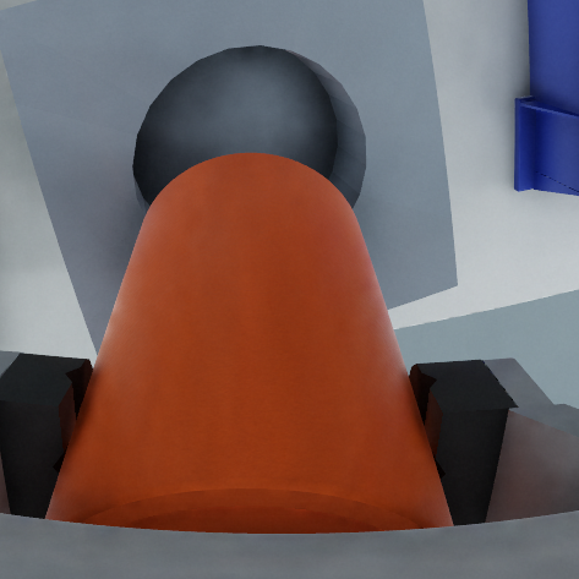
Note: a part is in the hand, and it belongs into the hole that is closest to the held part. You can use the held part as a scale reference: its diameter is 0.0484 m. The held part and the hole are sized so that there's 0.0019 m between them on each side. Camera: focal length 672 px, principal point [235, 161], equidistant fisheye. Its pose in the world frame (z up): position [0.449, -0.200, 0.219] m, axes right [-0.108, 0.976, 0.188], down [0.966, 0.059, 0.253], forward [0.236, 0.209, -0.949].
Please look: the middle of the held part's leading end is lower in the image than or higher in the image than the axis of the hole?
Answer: lower
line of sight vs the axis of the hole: 20 degrees

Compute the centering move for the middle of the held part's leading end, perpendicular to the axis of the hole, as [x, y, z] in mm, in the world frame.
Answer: [-18.2, 0.5, 0.0]
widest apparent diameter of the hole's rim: 238 px
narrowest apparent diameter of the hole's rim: 223 px
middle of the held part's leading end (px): [250, 258]
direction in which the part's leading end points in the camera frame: [0.02, -0.34, 0.94]
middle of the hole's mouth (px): [253, 166]
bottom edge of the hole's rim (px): [252, 276]
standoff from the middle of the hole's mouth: 8.3 mm
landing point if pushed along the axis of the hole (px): [242, 243]

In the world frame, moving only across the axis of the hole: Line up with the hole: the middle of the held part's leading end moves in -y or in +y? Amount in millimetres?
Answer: 0.5 mm +y
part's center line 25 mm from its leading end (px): [250, 322]

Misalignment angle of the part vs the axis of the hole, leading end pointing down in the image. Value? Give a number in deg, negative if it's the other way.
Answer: -5

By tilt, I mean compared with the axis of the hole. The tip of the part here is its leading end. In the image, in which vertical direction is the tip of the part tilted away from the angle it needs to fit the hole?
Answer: Up
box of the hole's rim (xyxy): [134, 45, 366, 276]

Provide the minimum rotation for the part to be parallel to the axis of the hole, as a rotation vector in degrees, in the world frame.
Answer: [-11, -6, 0]
